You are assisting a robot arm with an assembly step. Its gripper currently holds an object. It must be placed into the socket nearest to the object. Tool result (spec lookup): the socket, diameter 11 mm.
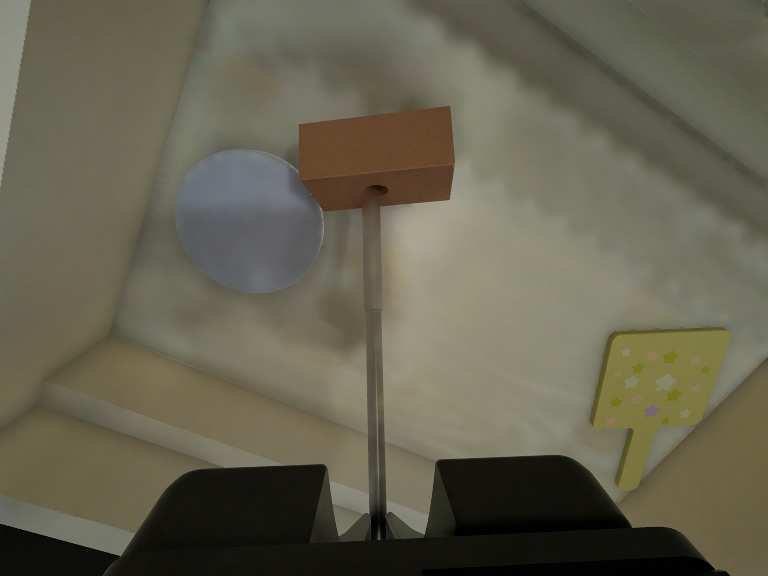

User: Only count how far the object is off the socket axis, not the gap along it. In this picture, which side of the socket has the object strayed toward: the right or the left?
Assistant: It has strayed toward the left.
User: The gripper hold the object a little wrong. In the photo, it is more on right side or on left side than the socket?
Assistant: Left side
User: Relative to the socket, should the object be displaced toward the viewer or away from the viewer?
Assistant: Toward the viewer
